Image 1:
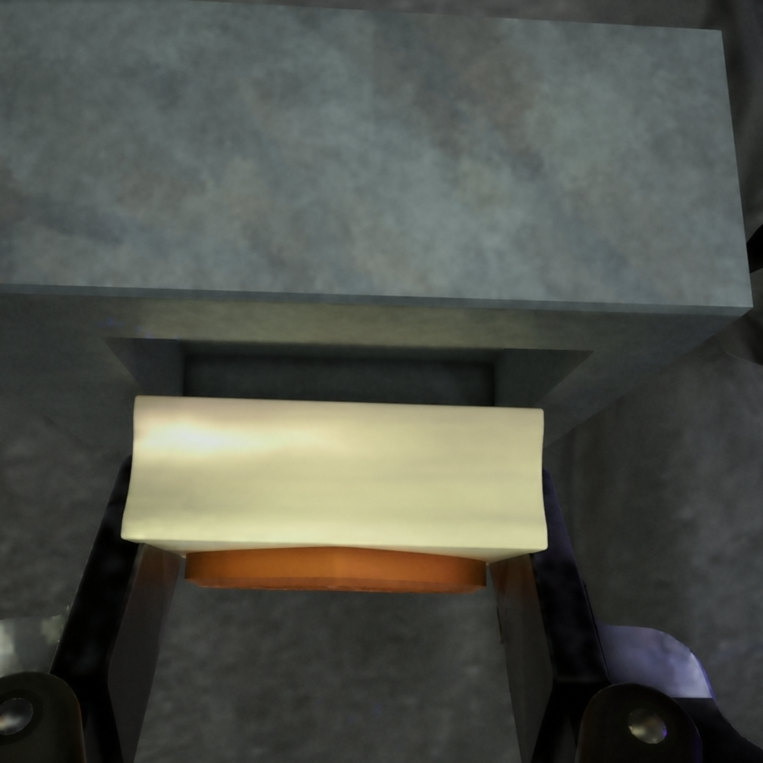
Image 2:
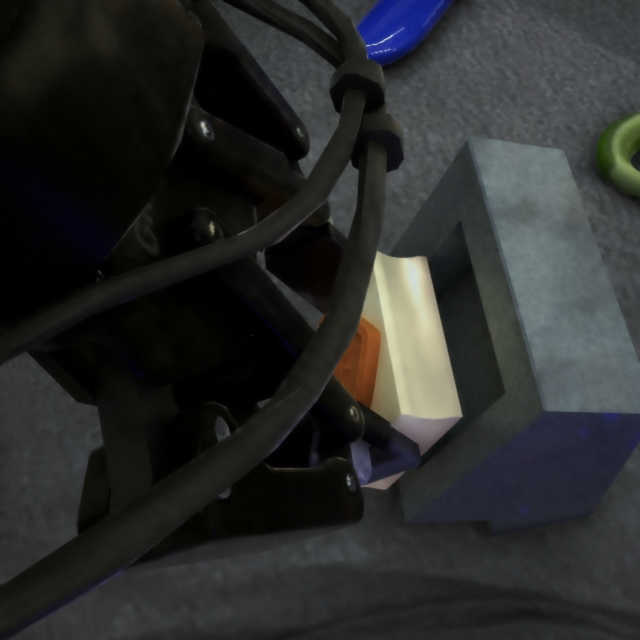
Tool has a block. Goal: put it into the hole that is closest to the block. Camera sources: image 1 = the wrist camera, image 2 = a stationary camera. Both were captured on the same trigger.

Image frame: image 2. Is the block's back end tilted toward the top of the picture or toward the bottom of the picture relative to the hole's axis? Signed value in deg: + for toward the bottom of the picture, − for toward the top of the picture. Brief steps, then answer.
Leading end at (406, 376)
20 mm back along its center line: (343, 372)
If it were straight, that would be at (343, 373)
The difference has a component of 1.2 px toward the top of the picture
At about 3.48 px/mm, that's 1.2 / 3.48 = 0.3 mm
Its back end leans asin(0.3 / 20) = 1° that way, so its leading end points toward the bottom of the picture
Answer: -1
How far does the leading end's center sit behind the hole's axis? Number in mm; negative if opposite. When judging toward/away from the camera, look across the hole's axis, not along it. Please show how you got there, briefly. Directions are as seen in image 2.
Image 2: leading end at (406, 376), hole at (437, 349)
Image 1: leading end at (340, 440), hole at (345, 400)
Let g be the gap along the axis, d the offset away from image 2's camera, and s the offset downward in image 2
s ≈ 8.0 mm
In image 2 it looks 8.8 mm out along the axis: 0.88 g + 0.47 d - 0.01 s = 8.8
In image 1 it looks -0.6 mm across the axis (right is positive): -0.51 d + 0.86 s = -0.6
Solving: g = 2.3 mm, d = 14.7 mm
Answer: +14.7
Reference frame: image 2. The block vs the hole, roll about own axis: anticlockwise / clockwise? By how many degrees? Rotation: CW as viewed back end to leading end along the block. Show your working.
Across its leading end, its midline runs from (392, 304) to (422, 456)
Matched to the hole, that would run from (393, 302) to (421, 457)
So it's rolled about 1° anticlockwise
Answer: Anticlockwise, 1 deg
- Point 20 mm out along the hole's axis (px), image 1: (342, 551)
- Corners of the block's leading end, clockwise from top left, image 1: (134, 393), (544, 407), (478, 470), (199, 462)
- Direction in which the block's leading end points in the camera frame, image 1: [0.02, -0.96, 0.26]
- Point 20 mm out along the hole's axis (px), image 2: (372, 346)
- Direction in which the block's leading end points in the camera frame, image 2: [0.94, 0.08, 0.34]
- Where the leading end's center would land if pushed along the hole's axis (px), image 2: (413, 376)
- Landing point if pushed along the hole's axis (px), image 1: (340, 425)
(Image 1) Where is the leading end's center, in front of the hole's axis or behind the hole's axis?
Behind
